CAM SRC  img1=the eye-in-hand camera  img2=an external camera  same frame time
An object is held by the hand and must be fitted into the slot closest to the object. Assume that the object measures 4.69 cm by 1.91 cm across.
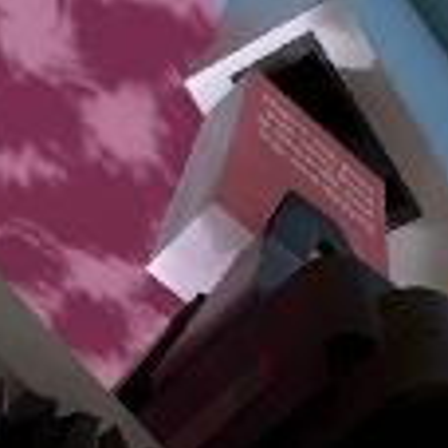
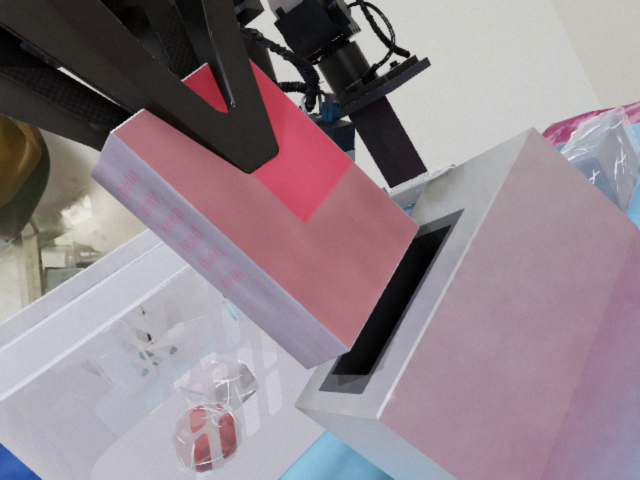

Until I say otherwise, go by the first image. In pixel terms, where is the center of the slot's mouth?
(327, 146)
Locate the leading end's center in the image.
(295, 149)
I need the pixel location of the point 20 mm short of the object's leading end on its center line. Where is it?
(290, 185)
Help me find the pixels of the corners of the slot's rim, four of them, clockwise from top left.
(246, 89), (314, 50), (407, 203), (339, 237)
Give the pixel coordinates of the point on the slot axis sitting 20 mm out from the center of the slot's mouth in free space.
(320, 175)
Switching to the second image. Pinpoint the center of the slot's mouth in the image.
(391, 299)
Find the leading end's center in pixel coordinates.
(366, 295)
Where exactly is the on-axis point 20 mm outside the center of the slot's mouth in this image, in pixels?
(337, 255)
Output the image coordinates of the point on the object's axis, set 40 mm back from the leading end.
(255, 190)
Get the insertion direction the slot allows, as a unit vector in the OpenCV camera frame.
[0.76, 0.62, 0.20]
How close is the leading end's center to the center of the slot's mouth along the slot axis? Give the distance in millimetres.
9.0 mm
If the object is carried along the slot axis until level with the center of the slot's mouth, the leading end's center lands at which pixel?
(391, 315)
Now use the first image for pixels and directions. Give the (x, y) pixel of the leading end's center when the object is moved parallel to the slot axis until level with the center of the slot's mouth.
(299, 137)
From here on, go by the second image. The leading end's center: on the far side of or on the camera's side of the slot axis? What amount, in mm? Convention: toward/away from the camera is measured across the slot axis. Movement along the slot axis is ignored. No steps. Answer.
Camera's side, 7.4 mm
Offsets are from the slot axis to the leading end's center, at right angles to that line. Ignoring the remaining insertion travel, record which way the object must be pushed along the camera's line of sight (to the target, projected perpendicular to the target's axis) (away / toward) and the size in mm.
Away, 7.4 mm
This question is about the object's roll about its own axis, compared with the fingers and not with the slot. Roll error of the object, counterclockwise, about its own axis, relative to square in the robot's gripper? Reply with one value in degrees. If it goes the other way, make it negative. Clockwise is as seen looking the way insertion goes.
0
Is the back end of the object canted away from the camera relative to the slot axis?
Yes
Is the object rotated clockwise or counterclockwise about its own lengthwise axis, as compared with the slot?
Counterclockwise
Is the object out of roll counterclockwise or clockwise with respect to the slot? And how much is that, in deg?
Counterclockwise, 15 deg
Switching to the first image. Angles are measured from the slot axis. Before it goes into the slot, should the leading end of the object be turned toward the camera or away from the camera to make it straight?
away
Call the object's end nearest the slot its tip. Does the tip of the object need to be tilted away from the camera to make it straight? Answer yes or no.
yes
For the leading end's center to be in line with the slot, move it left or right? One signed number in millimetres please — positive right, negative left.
+8.1
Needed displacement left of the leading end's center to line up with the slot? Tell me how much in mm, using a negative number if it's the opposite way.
-8.1
